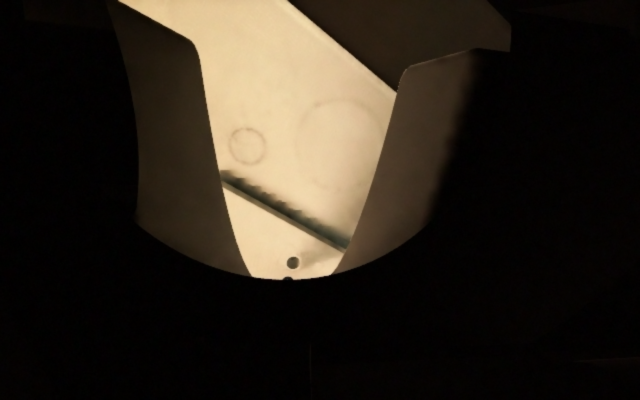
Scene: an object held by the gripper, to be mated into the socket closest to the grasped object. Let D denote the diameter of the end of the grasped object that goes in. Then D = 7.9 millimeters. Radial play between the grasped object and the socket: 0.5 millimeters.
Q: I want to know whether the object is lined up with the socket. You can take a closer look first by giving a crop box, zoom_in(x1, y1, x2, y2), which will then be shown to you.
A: zoom_in(240, 220, 340, 320)
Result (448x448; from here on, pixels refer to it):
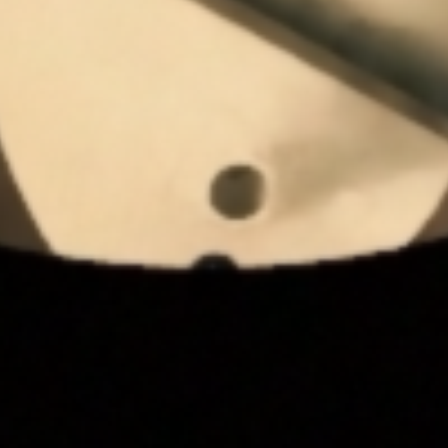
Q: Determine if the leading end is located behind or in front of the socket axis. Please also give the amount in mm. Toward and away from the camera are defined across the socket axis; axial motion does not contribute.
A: Behind, 4 mm
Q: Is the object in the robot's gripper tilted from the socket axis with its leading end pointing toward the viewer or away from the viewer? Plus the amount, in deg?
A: Can't tell exactly from this view: somewhere between 6.0° away and 48.0° away. A closer look or another angle would help.
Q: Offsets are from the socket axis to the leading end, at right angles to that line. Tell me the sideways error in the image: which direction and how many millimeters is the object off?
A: Left, 5 mm
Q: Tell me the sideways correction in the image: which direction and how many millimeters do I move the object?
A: Right, 5 mm
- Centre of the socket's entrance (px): (239, 192)
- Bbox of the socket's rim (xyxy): [209, 165, 269, 219]
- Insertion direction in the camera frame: [-0.18, -0.21, 0.96]
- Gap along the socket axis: 16 mm
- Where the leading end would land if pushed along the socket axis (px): (208, 220)
